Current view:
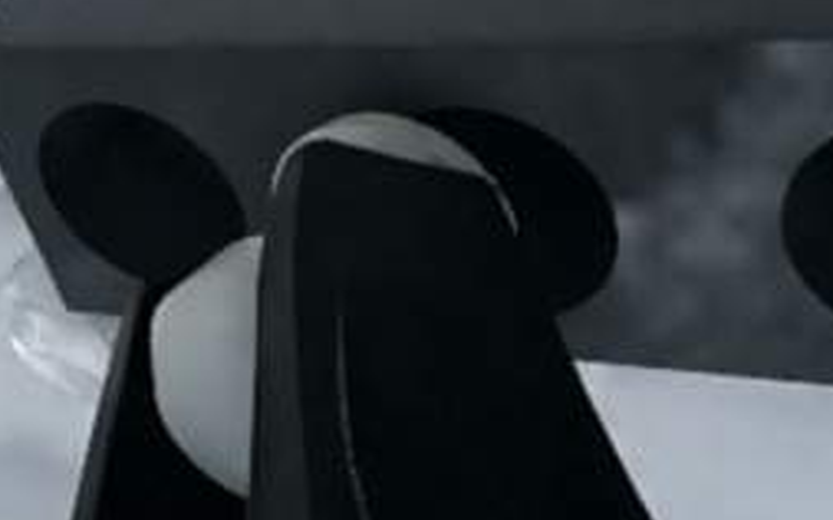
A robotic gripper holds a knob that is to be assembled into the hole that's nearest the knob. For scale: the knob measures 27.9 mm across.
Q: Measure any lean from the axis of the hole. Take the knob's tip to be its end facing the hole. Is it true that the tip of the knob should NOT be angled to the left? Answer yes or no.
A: no
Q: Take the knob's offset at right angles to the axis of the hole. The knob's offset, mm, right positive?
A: -8 mm
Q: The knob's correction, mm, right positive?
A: 8 mm
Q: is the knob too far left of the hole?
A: yes
